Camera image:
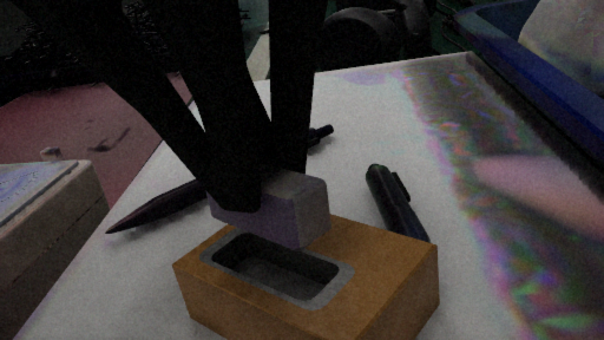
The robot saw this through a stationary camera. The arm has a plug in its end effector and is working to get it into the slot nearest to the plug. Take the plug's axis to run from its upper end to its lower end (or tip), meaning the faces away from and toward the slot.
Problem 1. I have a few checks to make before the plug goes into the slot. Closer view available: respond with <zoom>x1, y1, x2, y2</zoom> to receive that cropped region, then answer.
<zoom>140, 90, 360, 310</zoom>
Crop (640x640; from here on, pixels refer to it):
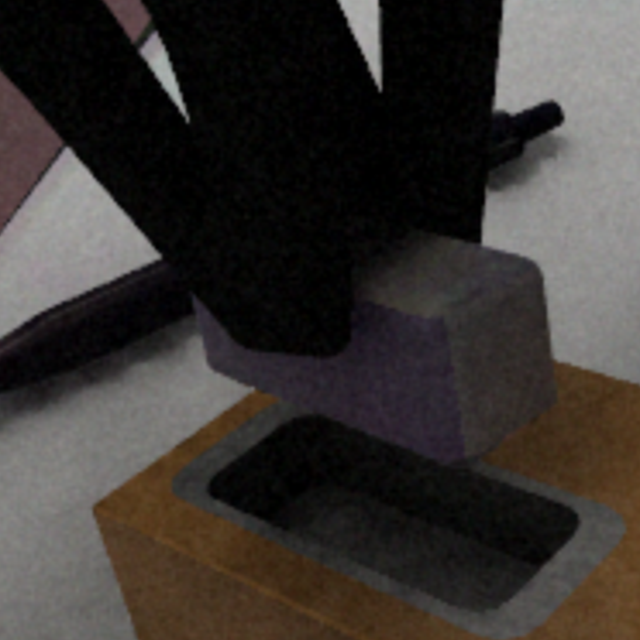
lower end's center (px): x=375, y=396
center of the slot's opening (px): x=384, y=502
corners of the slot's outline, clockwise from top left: x=194, y=490, x=302, y=408, x=593, y=515, x=488, y=621
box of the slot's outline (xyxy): [194, 408, 593, 621]
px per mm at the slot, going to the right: 10.3
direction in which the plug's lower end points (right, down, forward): [0.13, 0.92, 0.36]
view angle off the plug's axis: 62.7°
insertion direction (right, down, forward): [0.16, 0.88, 0.45]
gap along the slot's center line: 9.5 mm
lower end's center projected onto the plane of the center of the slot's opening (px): x=393, y=473
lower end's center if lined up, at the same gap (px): x=365, y=423
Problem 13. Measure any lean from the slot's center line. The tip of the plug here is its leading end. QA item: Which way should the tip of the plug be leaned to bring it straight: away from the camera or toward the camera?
The tip should be leaned 5.3° away from the camera.
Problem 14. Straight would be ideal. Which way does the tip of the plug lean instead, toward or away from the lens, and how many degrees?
Toward the lens, 5.3°
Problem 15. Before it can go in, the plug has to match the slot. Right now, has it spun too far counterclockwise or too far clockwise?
clockwise
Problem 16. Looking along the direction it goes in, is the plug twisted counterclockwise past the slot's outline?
No.
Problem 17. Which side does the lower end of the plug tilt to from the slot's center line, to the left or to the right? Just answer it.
left
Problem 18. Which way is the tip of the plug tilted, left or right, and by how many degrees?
Left, 2.9 degrees
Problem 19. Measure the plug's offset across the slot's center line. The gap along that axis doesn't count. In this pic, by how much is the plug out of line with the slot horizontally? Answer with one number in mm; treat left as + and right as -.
-1.6 mm
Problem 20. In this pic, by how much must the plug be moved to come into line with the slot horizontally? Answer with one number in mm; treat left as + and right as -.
+1.6 mm
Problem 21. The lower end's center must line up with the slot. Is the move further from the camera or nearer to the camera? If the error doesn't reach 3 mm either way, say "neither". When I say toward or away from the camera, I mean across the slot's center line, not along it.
nearer
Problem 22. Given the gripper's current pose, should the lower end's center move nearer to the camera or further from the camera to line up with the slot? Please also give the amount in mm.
nearer, 4.2 mm
